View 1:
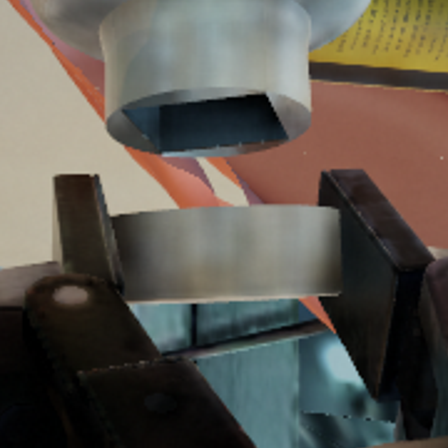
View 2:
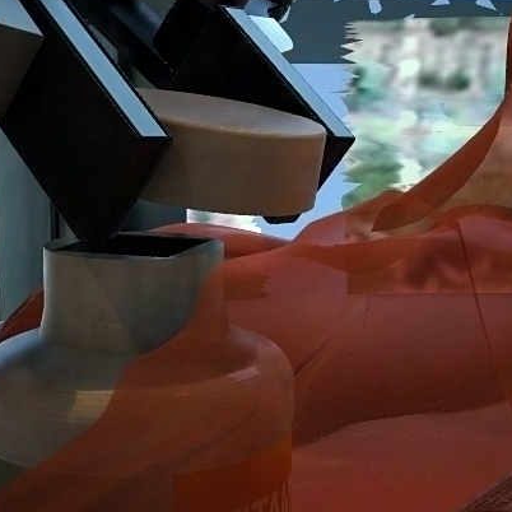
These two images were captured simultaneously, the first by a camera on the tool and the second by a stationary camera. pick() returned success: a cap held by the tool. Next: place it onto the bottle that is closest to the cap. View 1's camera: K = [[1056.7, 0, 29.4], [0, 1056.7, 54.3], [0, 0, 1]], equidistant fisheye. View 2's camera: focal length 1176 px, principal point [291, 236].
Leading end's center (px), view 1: [214, 218]
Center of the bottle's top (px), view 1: [209, 125]
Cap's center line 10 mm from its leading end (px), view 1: [216, 282]
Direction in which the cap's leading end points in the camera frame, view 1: [-0.01, -0.97, 0.24]
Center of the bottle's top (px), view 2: [134, 244]
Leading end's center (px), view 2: [198, 185]
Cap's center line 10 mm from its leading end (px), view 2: [206, 126]
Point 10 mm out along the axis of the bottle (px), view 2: [134, 186]
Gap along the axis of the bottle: 11 mm
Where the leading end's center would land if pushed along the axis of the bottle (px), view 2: [198, 250]
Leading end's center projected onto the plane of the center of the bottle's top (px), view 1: [212, 152]

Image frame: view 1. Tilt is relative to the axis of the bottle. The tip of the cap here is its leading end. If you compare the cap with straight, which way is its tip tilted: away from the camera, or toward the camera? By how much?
Toward the camera, 10 degrees

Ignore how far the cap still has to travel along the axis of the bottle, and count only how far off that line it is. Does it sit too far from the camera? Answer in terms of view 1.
Yes.

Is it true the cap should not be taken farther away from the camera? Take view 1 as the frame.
Yes
